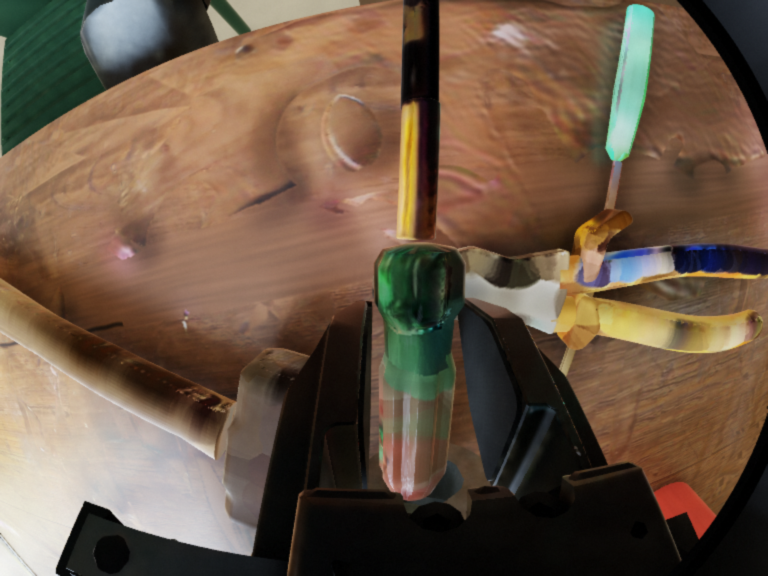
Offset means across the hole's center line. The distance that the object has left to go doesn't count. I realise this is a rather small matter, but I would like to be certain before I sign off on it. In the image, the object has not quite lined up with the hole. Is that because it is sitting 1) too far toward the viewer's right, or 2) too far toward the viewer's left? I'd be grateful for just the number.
2

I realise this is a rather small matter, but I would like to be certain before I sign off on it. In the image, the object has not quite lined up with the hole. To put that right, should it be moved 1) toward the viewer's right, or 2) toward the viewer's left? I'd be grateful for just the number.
1

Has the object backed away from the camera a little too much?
No

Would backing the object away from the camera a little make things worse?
No

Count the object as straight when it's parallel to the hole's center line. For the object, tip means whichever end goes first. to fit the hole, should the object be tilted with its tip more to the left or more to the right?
right

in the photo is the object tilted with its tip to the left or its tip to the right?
left

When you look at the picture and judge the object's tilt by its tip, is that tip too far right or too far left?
The tip is too far left.
